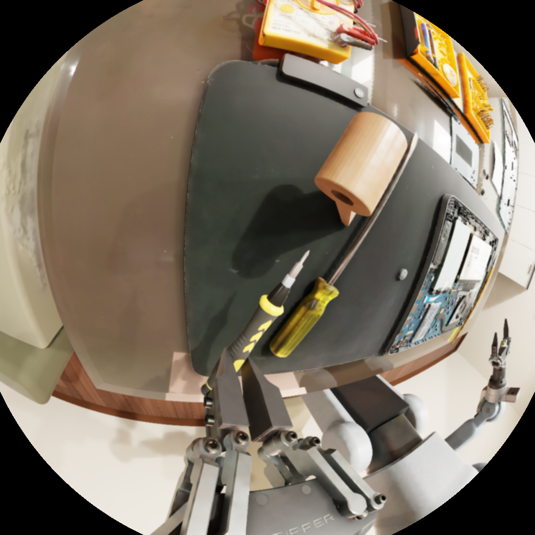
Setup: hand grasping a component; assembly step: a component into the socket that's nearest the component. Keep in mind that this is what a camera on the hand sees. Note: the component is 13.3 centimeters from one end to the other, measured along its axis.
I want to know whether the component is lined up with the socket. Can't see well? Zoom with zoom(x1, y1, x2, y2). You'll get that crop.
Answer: zoom(260, 160, 420, 320)
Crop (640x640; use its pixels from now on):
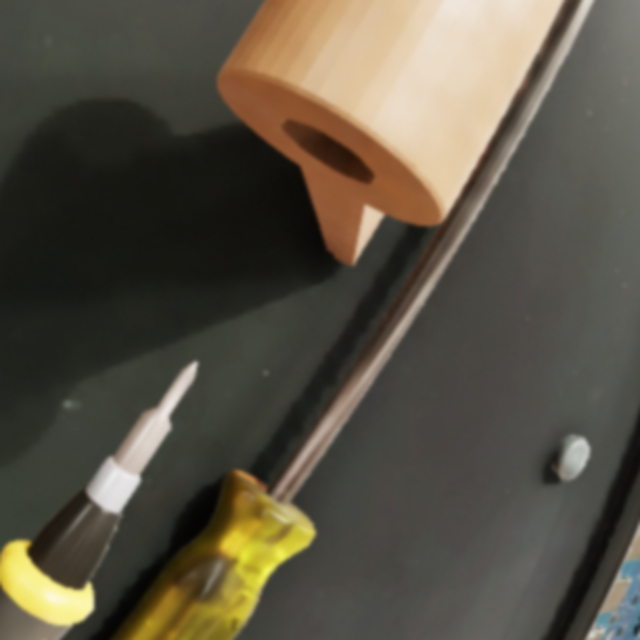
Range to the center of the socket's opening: 10.4 cm
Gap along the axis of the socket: 31.4 mm
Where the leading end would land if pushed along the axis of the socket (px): (326, 155)
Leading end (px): (196, 361)
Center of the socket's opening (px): (328, 151)
